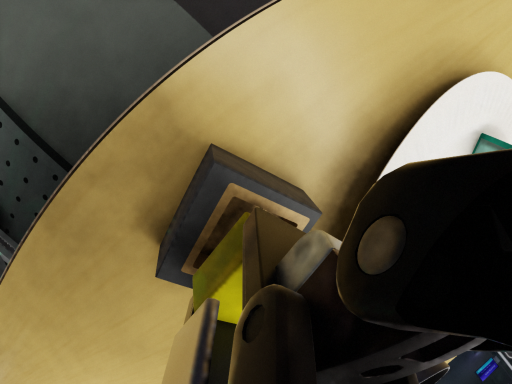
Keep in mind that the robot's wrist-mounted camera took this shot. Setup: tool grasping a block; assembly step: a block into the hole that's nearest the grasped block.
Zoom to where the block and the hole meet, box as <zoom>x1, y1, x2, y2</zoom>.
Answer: <zoom>150, 130, 360, 340</zoom>
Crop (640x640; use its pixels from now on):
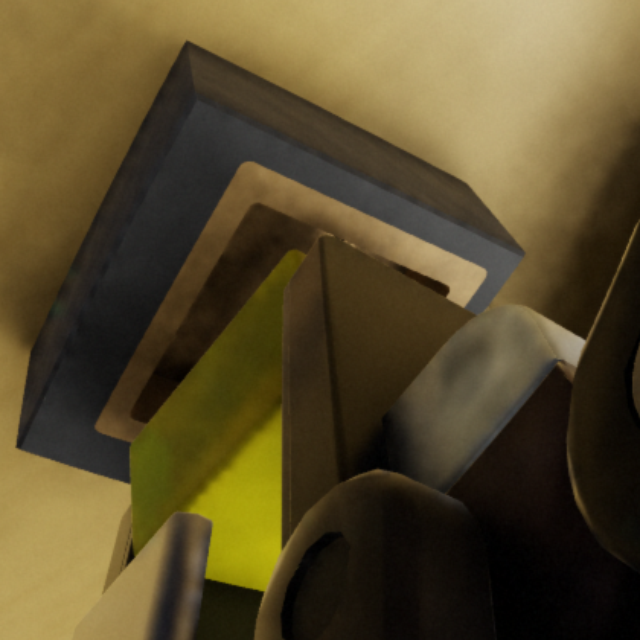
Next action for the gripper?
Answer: Roll the block 7° counterclockwise, as seen from its tail end. Move the block 2.0 mm closer to the camera. Then guide it straight in.
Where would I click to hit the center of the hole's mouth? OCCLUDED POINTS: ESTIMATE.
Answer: (287, 356)
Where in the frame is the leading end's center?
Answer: (298, 398)
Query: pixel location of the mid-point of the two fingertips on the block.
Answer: (297, 428)
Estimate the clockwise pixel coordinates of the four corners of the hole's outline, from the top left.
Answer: (253, 200), (453, 287), (314, 473), (127, 417)
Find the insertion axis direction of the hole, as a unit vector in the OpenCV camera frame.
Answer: [-0.21, -0.43, 0.88]
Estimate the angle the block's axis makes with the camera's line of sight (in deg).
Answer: 42°
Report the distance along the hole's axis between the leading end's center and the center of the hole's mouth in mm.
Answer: 5.5 mm
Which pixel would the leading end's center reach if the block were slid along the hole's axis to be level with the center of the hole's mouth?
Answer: (290, 368)
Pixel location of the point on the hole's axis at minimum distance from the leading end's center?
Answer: (295, 385)
